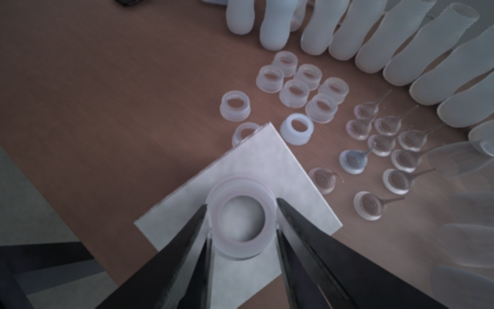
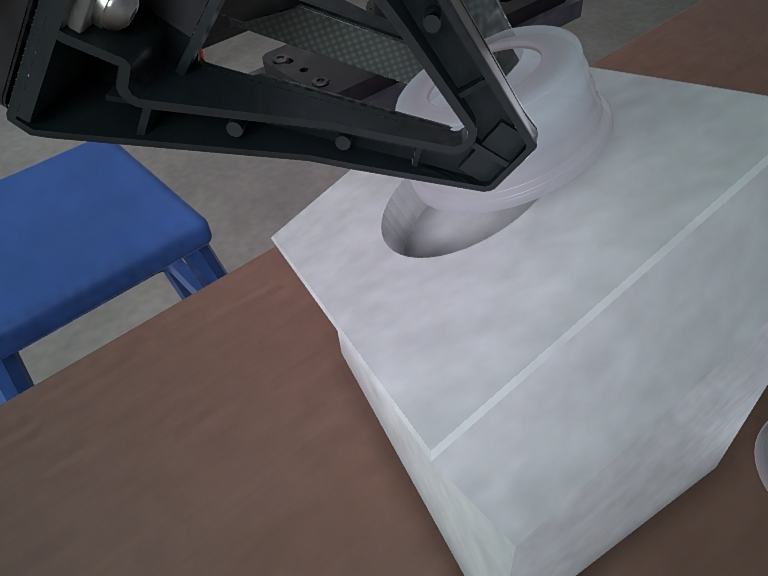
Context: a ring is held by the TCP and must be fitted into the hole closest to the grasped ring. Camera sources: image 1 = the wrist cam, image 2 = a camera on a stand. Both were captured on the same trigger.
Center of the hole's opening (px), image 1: (239, 226)
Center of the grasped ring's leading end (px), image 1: (241, 210)
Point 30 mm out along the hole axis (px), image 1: (242, 256)
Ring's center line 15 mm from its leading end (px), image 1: (242, 217)
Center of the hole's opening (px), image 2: (465, 183)
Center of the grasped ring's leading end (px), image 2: (507, 148)
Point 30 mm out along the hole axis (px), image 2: (400, 77)
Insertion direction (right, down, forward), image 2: [0.53, 0.64, 0.56]
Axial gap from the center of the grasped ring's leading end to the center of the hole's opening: 0.005 m
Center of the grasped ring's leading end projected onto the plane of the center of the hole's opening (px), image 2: (516, 165)
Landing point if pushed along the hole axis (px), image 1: (241, 207)
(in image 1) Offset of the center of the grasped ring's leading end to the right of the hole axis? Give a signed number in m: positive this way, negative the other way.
0.002
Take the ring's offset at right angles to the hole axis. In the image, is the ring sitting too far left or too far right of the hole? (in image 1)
Right
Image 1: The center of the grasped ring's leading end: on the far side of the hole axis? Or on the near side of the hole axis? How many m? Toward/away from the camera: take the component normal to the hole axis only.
Near side, 0.012 m
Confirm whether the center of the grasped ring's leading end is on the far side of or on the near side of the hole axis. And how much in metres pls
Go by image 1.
Near side, 0.012 m
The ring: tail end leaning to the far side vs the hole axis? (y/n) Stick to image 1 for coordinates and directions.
No
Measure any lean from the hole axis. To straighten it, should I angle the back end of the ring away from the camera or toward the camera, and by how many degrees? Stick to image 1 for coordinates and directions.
Away from the camera, 8 degrees
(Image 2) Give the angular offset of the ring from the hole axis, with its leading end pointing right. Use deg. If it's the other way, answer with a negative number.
-8
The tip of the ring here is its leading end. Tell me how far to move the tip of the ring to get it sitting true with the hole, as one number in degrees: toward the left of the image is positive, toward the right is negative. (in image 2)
-8°
